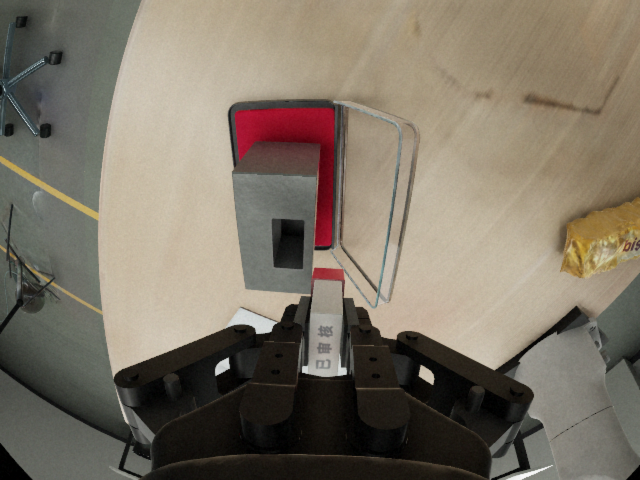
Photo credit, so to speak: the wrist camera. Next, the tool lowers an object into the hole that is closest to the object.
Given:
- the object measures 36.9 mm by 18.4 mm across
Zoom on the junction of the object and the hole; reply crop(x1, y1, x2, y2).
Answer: crop(200, 180, 450, 430)
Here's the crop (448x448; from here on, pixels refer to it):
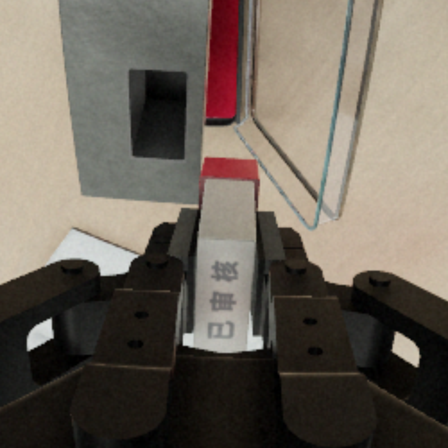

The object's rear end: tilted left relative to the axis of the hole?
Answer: Yes

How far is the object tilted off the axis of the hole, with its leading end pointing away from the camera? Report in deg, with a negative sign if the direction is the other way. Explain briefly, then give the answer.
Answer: If it were straight, the object would be seen about 46° from end-on
It's seen about 21° from end-on
Its rear end leans 46 - 21 = 25° towards the camera, so its leading end points away from the camera
Answer: 25

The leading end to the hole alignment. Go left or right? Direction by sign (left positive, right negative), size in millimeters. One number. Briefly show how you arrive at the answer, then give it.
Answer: Leading end at [227, 208], hole at [157, 117]
Gap along the axis ≈ 18.0 mm
Pushed straight in, it lands at [228, 173]
Its miss has a component of 76.2 px right
Scale that way ≈ 2.76 px/mm
Offset = 76.2 / 2.76 = 27.6 mm
Answer: 27.6

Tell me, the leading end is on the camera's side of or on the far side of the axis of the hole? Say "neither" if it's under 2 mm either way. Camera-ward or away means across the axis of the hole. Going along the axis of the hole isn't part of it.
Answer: Far side

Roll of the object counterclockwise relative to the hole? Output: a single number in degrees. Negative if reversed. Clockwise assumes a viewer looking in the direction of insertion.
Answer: 1

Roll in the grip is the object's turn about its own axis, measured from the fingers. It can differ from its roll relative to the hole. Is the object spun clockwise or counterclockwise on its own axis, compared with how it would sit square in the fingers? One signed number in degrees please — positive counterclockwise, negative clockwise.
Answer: -1

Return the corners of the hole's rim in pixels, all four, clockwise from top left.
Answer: [128, 68], [187, 72], [184, 160], [132, 156]

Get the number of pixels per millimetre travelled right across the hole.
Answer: 2.8

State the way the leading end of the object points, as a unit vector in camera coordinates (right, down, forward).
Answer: [0.04, -0.18, 0.98]

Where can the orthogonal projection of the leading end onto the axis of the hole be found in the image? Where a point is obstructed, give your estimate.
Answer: [151, 149]

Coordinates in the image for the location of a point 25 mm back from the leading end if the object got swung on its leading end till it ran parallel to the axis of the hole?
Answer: [226, 263]
